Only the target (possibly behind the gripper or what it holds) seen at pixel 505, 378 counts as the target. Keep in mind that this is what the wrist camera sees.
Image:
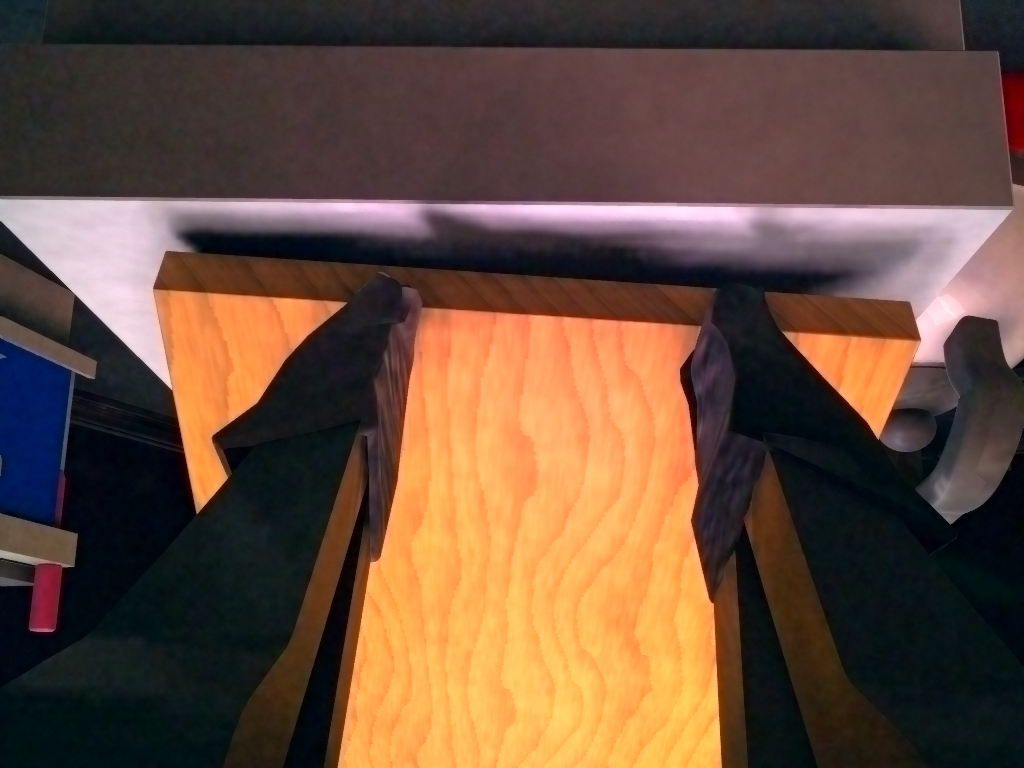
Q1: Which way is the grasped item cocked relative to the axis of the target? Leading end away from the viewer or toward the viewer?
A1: Away

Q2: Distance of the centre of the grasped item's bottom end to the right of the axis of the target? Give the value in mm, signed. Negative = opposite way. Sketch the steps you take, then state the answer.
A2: Leading end at (508,571), target at (505,378)
Gap along the axis ≈ 31.4 mm
Pushed straight on, it lands at (512,379)
Its miss has a component of 6.6 px to the right
Scale that way ≈ 6.11 px/mm
Offset = 6.6 / 6.11 = 1.1 mm
So: 1.1

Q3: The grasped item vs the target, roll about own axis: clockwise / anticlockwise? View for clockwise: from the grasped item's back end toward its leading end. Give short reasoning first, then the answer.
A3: Across its leading end, its midline runs from (219,553) to (792,588)
Matched to the target, that would run from (222,565) to (796,577)
So it's rolled about 4° clockwise
So: Clockwise

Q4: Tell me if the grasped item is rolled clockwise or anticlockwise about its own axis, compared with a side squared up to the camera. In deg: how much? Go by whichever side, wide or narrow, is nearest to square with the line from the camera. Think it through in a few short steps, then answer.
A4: Across its leading end, its midline runs from (219,553) to (792,588)
Square to the camera, that would run from (221,561) to (795,581)
So it's rolled about 3° clockwise
So: Clockwise, 3°

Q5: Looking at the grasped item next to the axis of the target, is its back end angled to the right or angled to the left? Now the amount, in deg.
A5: Left, 1°
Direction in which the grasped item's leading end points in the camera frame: [0.03, -0.72, 0.69]
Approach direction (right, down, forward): [0.02, -0.96, 0.29]
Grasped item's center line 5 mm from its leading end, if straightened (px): (507,603)
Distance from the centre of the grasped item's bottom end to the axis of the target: 1.3 mm
